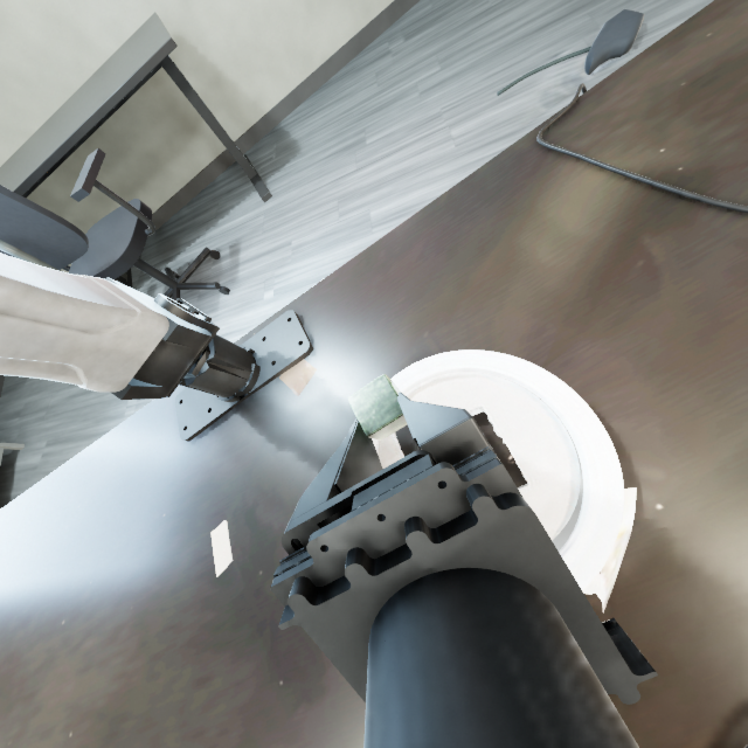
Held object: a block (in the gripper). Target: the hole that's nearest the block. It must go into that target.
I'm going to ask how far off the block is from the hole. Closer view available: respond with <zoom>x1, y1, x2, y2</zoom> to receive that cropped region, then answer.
<zoom>350, 350, 480, 480</zoom>
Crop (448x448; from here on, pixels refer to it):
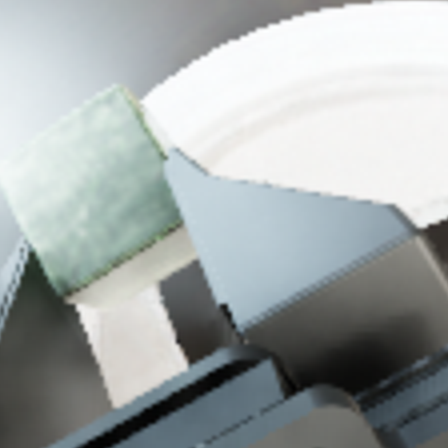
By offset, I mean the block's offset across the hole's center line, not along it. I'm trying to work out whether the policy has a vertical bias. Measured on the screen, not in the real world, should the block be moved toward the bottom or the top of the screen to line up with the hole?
Bottom
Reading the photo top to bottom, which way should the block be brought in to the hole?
Toward the bottom
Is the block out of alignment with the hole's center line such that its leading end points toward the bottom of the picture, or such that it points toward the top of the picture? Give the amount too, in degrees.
up, 2°
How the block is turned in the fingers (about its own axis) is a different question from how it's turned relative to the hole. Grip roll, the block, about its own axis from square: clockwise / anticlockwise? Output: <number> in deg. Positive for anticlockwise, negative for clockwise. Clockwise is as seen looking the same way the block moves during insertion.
+2
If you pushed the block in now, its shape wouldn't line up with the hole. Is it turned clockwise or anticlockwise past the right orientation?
It's turned anticlockwise past it.
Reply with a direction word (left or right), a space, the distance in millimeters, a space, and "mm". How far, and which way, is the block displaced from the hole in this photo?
left 10.3 mm
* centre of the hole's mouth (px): (227, 272)
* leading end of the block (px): (134, 214)
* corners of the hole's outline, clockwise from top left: (133, 241), (264, 175), (331, 306), (189, 373)
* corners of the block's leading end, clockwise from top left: (44, 194), (159, 119), (232, 236), (108, 315)
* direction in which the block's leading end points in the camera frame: [0.32, 0.29, 0.90]
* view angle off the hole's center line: 15°
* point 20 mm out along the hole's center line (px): (208, 259)
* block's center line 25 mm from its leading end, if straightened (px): (93, 187)
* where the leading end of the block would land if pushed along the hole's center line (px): (184, 247)
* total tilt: 3°
